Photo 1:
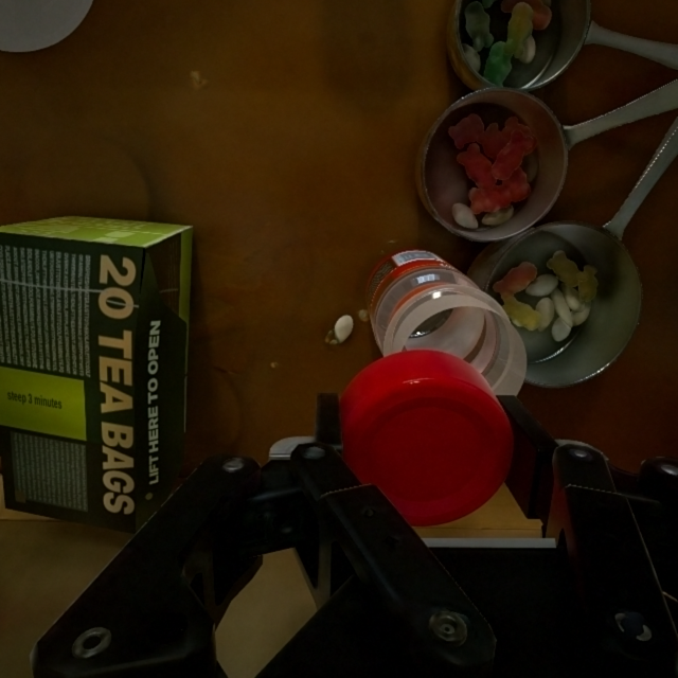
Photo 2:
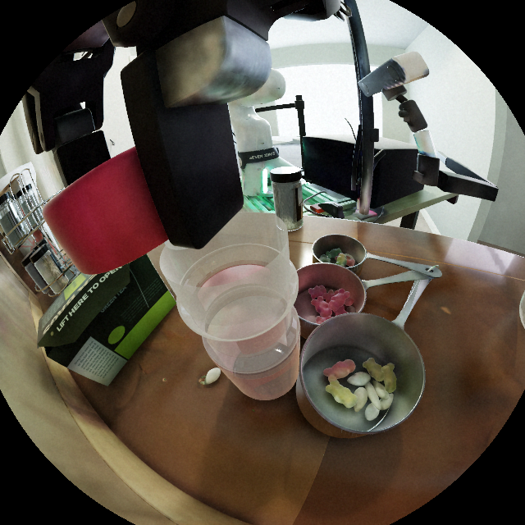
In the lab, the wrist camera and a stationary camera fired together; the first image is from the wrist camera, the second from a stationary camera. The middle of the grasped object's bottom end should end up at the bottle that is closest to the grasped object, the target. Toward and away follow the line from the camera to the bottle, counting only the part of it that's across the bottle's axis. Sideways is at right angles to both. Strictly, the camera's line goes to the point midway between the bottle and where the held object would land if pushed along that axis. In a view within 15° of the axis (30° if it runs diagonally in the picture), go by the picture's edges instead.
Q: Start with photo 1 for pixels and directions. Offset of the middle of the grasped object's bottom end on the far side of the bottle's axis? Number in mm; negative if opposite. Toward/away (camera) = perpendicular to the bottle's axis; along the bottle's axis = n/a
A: +2.7
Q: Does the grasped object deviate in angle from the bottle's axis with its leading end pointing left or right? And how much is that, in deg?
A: right, 1.8 deg
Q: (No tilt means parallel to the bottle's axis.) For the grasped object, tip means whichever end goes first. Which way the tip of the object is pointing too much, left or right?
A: It points too much to the right.
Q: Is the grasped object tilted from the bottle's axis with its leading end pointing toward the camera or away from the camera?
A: toward
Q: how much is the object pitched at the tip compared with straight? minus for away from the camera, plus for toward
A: +4.1°
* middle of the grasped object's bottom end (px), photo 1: (415, 423)
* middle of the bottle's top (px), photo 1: (450, 352)
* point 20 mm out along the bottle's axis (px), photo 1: (463, 370)
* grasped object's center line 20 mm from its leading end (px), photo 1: (426, 459)
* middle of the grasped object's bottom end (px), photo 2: (141, 212)
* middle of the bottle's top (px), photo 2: (232, 277)
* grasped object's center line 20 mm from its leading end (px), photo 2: (115, 156)
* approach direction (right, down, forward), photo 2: [0.13, 0.76, 0.64]
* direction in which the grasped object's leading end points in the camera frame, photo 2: [0.16, 0.71, 0.69]
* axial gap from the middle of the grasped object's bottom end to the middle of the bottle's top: 35.5 mm
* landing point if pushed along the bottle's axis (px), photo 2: (180, 290)
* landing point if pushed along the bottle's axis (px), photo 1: (402, 382)
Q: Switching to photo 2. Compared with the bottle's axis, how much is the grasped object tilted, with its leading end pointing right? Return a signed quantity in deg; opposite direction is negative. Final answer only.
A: +3.2
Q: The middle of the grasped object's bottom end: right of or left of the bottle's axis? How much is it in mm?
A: left, 21.4 mm
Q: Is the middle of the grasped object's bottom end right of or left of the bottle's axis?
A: left
